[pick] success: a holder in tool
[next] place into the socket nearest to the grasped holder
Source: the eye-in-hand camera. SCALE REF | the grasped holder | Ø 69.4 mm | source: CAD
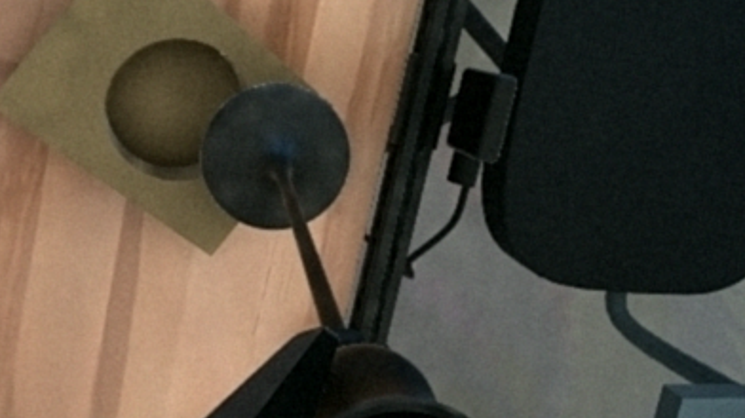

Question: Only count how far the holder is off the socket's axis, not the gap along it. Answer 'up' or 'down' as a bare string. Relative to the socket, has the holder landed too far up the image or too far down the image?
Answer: down

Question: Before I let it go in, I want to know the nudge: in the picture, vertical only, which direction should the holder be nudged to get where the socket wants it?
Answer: Up

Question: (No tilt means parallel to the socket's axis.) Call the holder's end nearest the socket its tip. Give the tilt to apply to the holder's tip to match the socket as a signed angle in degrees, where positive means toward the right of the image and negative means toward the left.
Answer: -8.6°

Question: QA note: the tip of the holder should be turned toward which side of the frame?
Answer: Left

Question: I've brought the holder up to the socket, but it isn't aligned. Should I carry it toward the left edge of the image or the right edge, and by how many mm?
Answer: The left edge, 40 mm
